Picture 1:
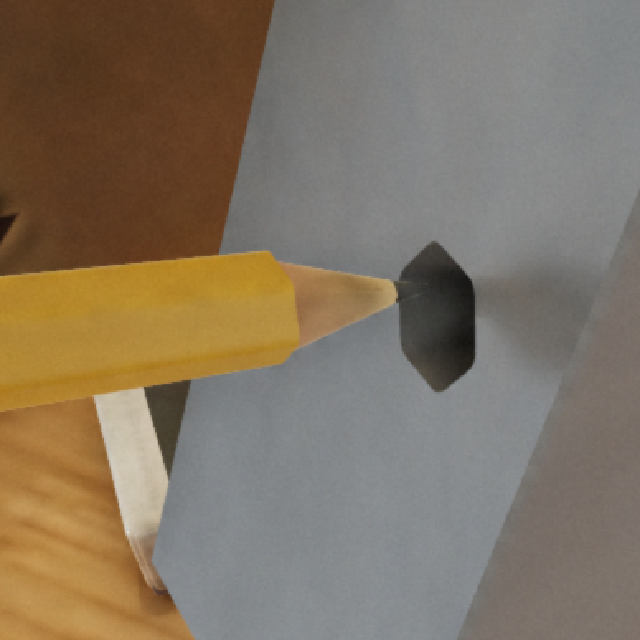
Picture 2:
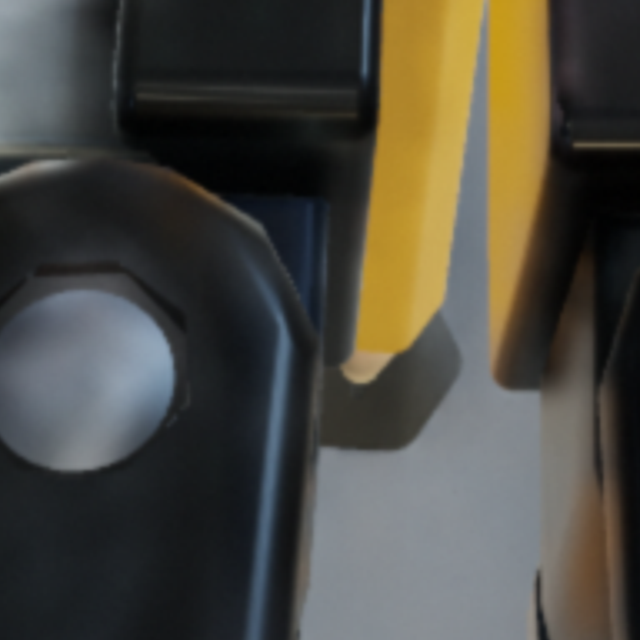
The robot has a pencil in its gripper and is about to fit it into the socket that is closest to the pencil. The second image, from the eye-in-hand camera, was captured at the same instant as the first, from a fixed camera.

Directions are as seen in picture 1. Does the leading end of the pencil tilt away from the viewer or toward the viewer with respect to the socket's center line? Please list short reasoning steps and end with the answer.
If it were straight, the pencil would be seen about 59° from end-on
It's seen about 61° from end-on
Its rear end leans 61 - 59 = 2° away from the viewer, so its leading end points toward the viewer
Final answer: toward
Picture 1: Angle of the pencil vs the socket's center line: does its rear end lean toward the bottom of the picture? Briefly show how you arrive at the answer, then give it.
Leading end at [428, 287]
20 mm back along its center line: [145, 324]
If it were straight, that would be at [147, 305]
The difference has a component of 18.2 px toward the bottom of the picture
At about 15.52 px/mm, that's 18.2 / 15.52 = 1.2 mm
Its rear end leans asin(1.2 / 20) = 3° that way, so its leading end points toward the top of the picture
Final answer: yes
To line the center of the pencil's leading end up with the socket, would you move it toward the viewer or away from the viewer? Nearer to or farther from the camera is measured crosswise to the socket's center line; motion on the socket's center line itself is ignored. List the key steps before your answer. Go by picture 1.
Picture 1: leading end at [428, 287], socket at [435, 317]
Picture 2: leading end at [357, 395], socket at [357, 356]
Let g be the gap along the axis, d the offset away from picture 1's camera, and s the offset downward in picture 1
s ≈ -2.4 mm
In picture 1 it looks 0.3 mm out along the axis: 0.85 g + 0.52 d + 0.01 s = 0.3
In picture 2 it looks 0.2 mm across the axis (right is positive): 0.78 d - 0.62 s = 0.2
Solving: g = 1.4 mm, d = -1.7 mm
Final answer: away
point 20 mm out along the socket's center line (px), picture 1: [165, 341]
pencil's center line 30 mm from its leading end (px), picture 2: [386, 101]
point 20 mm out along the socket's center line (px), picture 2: [373, 195]
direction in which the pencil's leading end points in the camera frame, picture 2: [-0.13, 0.63, 0.77]
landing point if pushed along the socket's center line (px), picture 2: [356, 405]
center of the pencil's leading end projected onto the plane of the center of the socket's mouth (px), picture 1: [444, 286]
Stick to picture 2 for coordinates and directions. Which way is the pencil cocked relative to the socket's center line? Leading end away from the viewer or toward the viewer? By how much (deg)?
toward, 4°
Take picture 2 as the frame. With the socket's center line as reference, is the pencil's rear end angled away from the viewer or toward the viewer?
away
